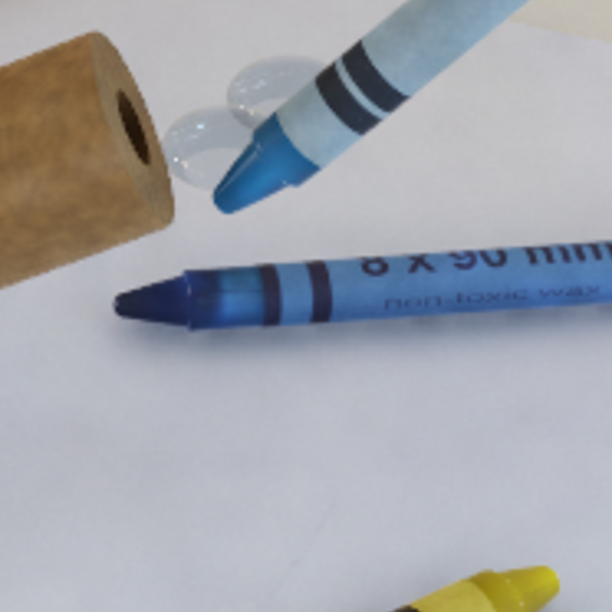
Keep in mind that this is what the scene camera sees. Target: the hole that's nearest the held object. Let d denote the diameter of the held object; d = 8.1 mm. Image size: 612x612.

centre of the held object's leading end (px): [217, 207]
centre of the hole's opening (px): [133, 127]
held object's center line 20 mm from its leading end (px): [354, 93]
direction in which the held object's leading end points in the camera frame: [-0.69, 0.63, 0.36]
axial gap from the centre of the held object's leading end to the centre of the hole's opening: 4.8 mm
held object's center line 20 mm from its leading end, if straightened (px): [391, 142]
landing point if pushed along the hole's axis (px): [176, 222]
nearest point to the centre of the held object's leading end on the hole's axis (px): [174, 112]
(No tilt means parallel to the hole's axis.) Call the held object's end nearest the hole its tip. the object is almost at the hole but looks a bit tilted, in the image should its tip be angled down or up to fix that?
its tip should be angled up.
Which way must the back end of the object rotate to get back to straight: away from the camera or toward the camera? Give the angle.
Away from the camera, 11°
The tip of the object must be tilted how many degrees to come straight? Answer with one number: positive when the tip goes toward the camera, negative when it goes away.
+11°
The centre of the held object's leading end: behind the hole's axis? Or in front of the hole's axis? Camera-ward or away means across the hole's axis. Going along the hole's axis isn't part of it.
behind
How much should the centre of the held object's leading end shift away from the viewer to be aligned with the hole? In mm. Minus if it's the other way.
-3.4
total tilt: 21°
